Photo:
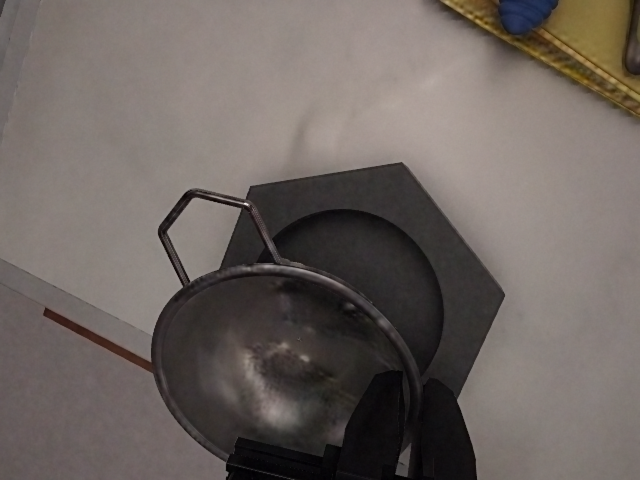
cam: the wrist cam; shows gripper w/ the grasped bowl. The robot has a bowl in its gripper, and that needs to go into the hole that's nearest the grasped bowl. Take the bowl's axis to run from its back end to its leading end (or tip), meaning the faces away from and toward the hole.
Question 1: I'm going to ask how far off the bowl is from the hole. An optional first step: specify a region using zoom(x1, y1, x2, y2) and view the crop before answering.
zoom(130, 110, 500, 480)
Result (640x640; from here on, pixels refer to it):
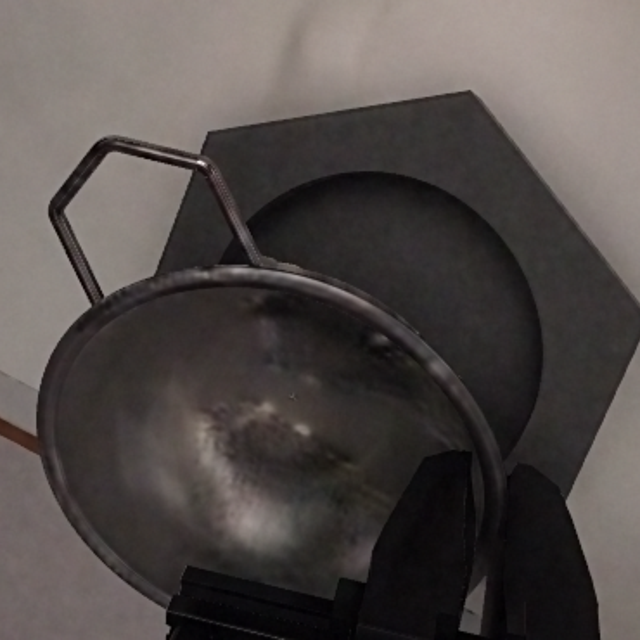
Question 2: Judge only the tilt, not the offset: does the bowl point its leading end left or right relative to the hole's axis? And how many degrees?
2 deg left
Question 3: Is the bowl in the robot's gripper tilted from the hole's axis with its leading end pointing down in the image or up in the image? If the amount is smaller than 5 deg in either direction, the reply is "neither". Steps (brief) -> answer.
Leading end at [294, 395]
20 mm back along its center line: [272, 452]
If it were straight, that would be at [266, 417]
The difference has a component of 36.6 px down in the image
At about 4.66 px/mm, that's 36.6 / 4.66 = 7.9 mm
Its back end leans asin(7.9 / 20) = 23° that way, so its leading end points up in the image
Final answer: up
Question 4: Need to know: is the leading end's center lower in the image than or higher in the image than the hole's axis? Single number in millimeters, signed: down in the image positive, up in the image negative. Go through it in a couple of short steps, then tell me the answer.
Leading end at [294, 395], hole at [363, 346]
Gap along the axis ≈ 21.7 mm
Pushed straight in, it lands at [319, 376]
Its miss has a component of 32.7 px down in the image
Scale that way ≈ 3.93 px/mm
Offset = 32.7 / 3.93 = 8.3 mm
Final answer: 8.3
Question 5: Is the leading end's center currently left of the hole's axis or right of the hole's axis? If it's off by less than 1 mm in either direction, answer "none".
left
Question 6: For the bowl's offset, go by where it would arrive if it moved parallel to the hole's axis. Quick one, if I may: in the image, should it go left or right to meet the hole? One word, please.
right
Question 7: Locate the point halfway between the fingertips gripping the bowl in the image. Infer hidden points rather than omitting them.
[482, 504]
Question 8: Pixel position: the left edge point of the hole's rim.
[200, 338]
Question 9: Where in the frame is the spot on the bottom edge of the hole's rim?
[363, 518]
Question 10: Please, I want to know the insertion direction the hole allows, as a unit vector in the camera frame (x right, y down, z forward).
[0.26, -0.05, 0.96]
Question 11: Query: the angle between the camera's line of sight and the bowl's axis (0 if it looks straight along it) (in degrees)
39
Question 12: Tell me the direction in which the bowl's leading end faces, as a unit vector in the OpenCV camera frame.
[0.20, -0.44, 0.88]
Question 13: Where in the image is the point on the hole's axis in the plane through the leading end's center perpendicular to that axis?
[342, 362]
